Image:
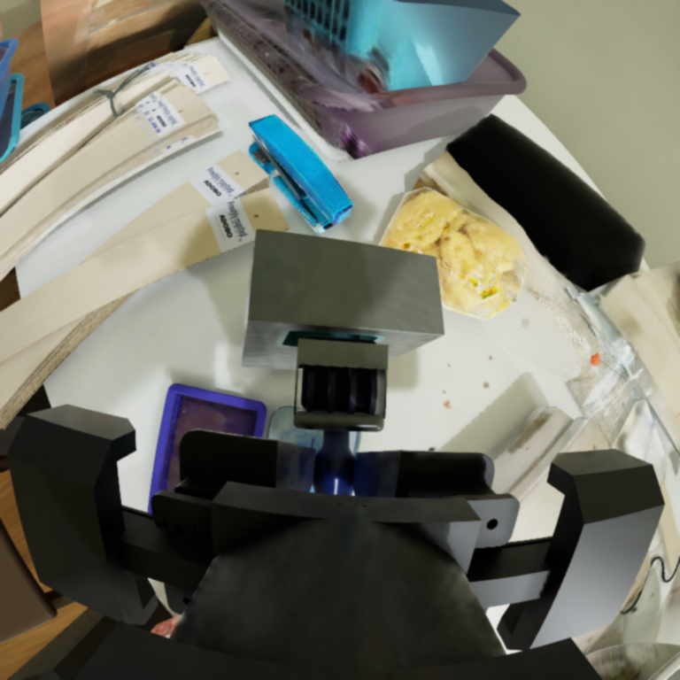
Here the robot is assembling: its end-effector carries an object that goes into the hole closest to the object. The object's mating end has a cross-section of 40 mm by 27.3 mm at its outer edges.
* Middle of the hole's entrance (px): x=328, y=341
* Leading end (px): x=341, y=339
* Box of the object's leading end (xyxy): [306, 334, 377, 344]
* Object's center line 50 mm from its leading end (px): x=335, y=446
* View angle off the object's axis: 80°
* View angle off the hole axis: 75°
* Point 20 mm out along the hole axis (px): x=328, y=380
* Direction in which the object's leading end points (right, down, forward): [0.05, -0.98, 0.17]
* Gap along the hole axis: 2 mm
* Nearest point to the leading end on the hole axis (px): x=328, y=345
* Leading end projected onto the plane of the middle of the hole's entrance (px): x=341, y=334

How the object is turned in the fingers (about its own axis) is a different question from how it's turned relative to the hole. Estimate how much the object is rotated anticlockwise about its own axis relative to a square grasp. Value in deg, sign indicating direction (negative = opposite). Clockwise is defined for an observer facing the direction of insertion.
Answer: -6

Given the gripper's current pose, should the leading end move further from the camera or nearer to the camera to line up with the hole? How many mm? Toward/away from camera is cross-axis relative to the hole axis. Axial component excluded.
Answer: Further, 13 mm

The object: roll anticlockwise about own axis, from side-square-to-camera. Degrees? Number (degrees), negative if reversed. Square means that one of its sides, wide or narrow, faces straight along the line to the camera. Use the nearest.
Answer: -7

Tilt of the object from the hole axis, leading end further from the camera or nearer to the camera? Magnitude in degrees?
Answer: Nearer, 5°

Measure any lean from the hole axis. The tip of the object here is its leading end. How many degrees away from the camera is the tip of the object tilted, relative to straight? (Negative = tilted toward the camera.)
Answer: -5°

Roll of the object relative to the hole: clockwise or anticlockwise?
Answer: Anticlockwise

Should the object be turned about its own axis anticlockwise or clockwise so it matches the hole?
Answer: Clockwise

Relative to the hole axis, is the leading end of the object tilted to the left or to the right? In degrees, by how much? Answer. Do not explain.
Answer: Right, 3°

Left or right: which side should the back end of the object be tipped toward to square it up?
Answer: Right
